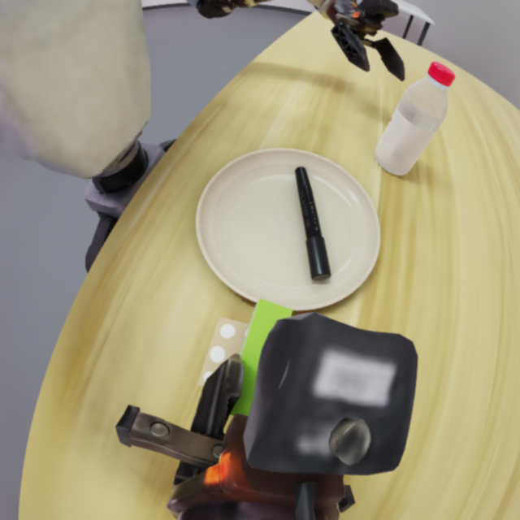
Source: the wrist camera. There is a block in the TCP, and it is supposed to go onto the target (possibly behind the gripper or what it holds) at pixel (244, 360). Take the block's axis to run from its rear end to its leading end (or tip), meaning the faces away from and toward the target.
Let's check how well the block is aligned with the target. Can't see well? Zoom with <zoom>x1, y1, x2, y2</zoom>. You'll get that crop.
<zoom>170, 270, 340, 440</zoom>
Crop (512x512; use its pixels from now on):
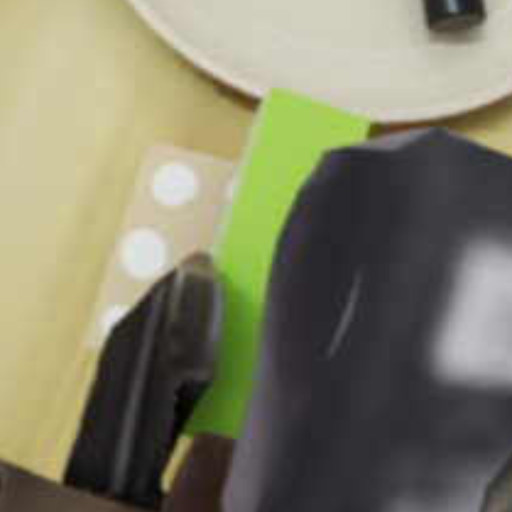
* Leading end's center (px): (261, 273)
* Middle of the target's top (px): (223, 272)
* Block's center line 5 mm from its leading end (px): (265, 272)
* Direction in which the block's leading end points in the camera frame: [-0.20, 0.44, 0.88]
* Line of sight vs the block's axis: 11.6°
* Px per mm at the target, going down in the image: 4.2

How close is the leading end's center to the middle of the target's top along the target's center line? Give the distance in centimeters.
Can't tell exactly from nearly end-on: about 0.80 to 2.80 cm. A side view would help.
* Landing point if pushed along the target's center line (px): (258, 273)

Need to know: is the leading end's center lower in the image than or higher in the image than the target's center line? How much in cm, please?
Lower, 0.02 cm
